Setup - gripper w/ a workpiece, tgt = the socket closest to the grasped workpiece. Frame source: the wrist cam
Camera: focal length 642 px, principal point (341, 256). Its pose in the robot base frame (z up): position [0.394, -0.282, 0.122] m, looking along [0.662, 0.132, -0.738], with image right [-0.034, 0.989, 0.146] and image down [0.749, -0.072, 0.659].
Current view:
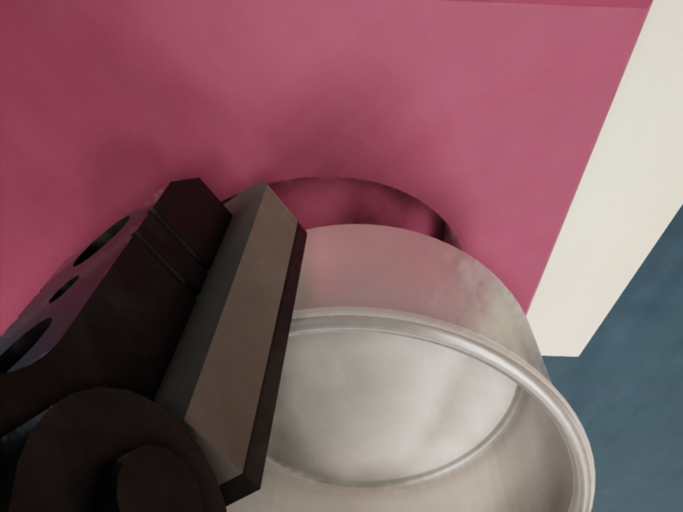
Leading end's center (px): (359, 371)
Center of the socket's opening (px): (312, 308)
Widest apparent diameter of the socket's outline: 322 px
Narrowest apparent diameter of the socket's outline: 223 px
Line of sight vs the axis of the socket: 47°
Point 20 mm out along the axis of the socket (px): (329, 416)
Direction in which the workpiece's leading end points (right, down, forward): [0.06, -0.51, 0.86]
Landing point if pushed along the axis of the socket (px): (343, 294)

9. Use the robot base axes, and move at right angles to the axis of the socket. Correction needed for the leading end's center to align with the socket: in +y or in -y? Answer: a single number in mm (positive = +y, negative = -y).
-4.8

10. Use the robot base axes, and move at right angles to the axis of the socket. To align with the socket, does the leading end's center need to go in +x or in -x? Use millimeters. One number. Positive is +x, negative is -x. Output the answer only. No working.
2.6

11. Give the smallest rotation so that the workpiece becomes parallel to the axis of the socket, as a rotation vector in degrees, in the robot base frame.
[-12, 11, 0]

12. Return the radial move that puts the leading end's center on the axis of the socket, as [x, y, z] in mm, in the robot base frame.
[2.6, -4.8, 0.0]

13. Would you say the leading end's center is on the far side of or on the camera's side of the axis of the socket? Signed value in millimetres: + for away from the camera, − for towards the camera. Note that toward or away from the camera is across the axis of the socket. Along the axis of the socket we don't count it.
-1.8

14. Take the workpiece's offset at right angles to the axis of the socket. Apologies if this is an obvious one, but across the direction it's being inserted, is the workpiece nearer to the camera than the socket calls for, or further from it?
nearer

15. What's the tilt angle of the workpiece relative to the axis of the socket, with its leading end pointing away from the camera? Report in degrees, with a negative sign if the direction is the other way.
12

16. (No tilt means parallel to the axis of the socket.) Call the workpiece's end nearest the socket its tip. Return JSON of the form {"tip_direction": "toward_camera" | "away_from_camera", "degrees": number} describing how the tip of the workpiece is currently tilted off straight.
{"tip_direction": "away_from_camera", "degrees": 12}

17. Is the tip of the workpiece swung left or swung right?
It's swung right.
